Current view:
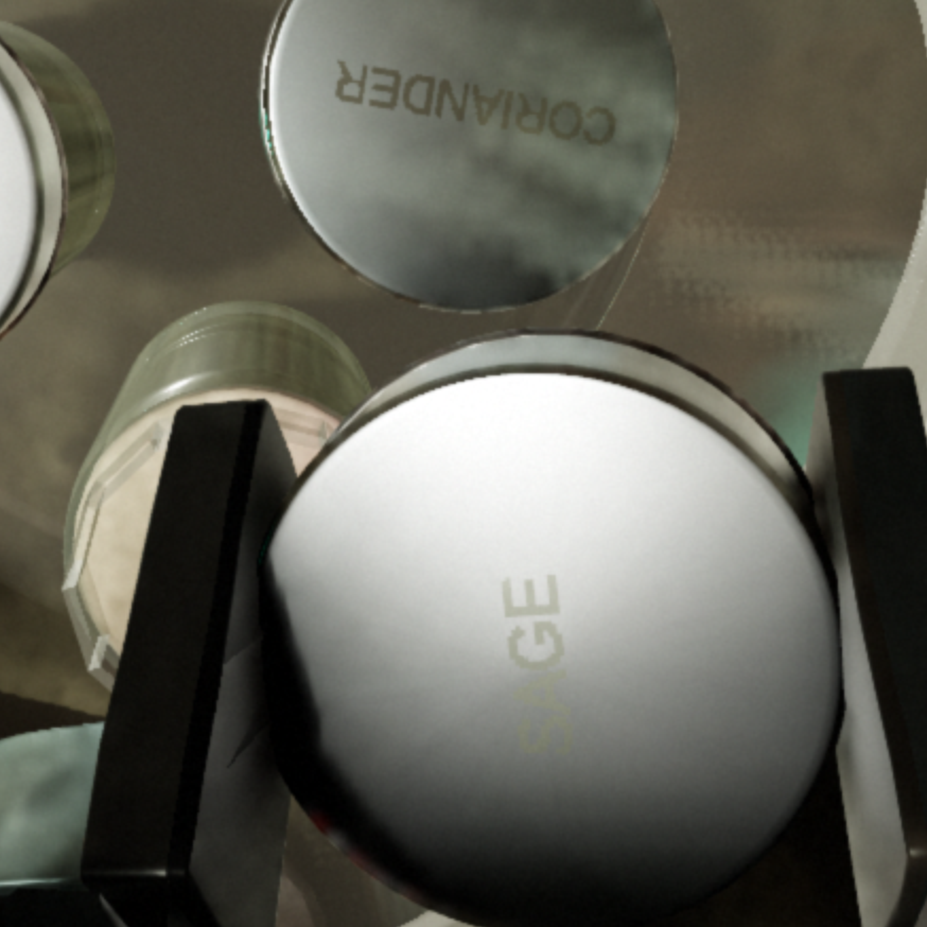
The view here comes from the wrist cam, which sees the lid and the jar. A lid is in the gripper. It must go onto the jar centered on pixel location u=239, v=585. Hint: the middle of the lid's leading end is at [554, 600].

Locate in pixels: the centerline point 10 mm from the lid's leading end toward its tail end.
[543, 644]
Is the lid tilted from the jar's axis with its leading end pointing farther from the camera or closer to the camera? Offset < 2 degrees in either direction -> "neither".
Farther
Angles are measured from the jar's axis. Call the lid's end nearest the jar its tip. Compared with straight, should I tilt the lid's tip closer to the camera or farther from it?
Closer to the camera.
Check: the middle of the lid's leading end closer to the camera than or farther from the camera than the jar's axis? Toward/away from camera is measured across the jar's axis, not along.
Closer
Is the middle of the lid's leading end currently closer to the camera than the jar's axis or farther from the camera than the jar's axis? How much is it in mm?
Closer, 8 mm
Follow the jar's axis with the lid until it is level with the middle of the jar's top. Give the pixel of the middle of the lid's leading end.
[476, 463]
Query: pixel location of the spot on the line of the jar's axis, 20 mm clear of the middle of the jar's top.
[236, 652]
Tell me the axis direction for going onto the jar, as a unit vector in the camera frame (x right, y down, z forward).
[-0.15, -0.20, 0.97]
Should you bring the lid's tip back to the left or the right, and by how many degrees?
The left, 15.4°
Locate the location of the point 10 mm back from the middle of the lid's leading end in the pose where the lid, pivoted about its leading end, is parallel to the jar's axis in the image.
[580, 645]
